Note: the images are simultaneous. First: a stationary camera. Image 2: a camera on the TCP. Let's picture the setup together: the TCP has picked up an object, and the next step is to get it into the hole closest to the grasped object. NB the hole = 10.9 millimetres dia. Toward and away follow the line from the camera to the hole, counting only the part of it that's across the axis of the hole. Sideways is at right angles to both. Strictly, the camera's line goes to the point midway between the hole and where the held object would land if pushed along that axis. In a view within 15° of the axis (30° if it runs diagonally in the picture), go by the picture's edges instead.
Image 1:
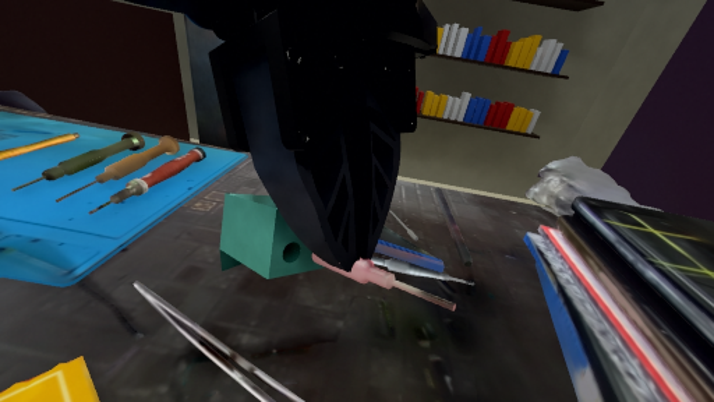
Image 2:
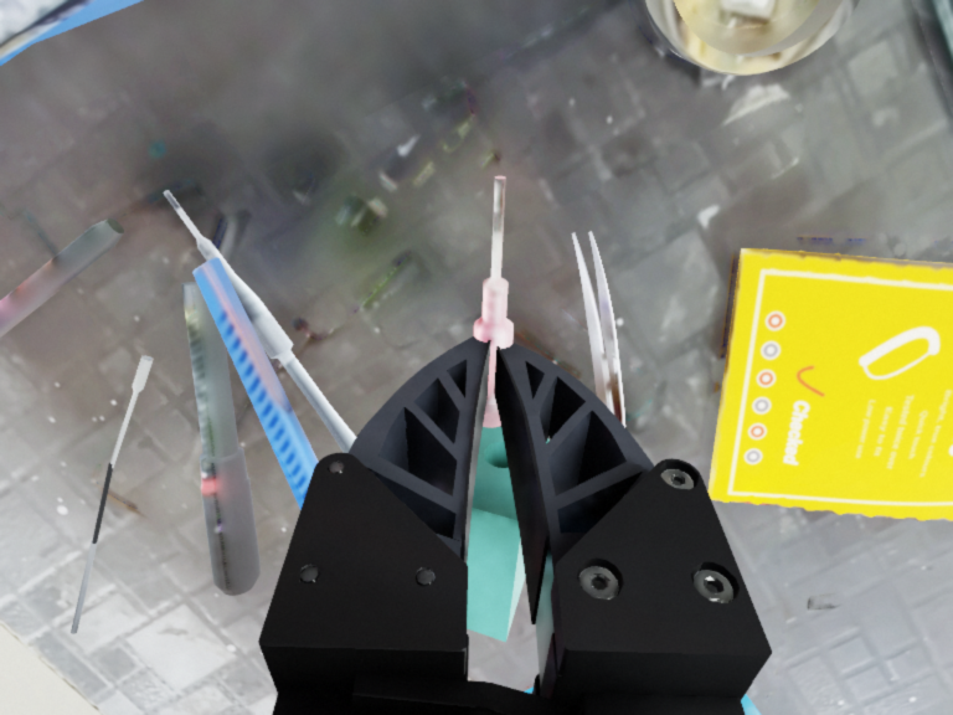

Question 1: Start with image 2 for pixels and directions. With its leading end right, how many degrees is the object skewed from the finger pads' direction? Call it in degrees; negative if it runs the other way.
0
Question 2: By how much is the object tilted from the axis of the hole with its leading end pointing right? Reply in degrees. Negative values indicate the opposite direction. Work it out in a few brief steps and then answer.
Leading end at [489, 415]
50 mm back along its center line: [497, 244]
If it were straight, that would be at [502, 246]
The difference has a component of 5.6 px left
At about 4.4 px/mm, that's 5.6 / 4.4 = 1.3 mm
Its back end leans asin(1.3 / 50) = 1° that way, so its leading end points right
So: 1
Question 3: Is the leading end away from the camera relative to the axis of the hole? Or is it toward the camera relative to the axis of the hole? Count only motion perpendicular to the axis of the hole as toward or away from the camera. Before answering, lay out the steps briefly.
Image 2: leading end at [489, 415], hole at [501, 454]
Image 1: leading end at [320, 252], hole at [291, 252]
Let g be the gap along the axis, d the offset away from image 2's camera, and s the offset to the right in image 2
s ≈ -4.4 mm
In image 2 it looks 10.2 mm out along the axis: 0.73 g + 0.69 d + 0.01 s = 10.2
In image 1 it looks -5.3 mm across the axis (down is positive): 0.78 d + 0.63 s = -5.3
Solving: g = 17.1 mm, d = -3.2 mm
So: toward
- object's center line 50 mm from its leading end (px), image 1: [412, 290]
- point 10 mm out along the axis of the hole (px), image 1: [303, 258]
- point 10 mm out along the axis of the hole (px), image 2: [504, 429]
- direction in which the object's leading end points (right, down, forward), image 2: [-0.02, 0.83, 0.55]
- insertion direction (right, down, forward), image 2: [-0.05, 0.83, 0.56]
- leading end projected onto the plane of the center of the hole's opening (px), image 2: [486, 461]
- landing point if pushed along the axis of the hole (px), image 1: [298, 243]
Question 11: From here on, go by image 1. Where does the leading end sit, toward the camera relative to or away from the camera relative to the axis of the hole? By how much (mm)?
away, 1.5 mm
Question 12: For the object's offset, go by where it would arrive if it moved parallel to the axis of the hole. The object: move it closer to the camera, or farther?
Closer
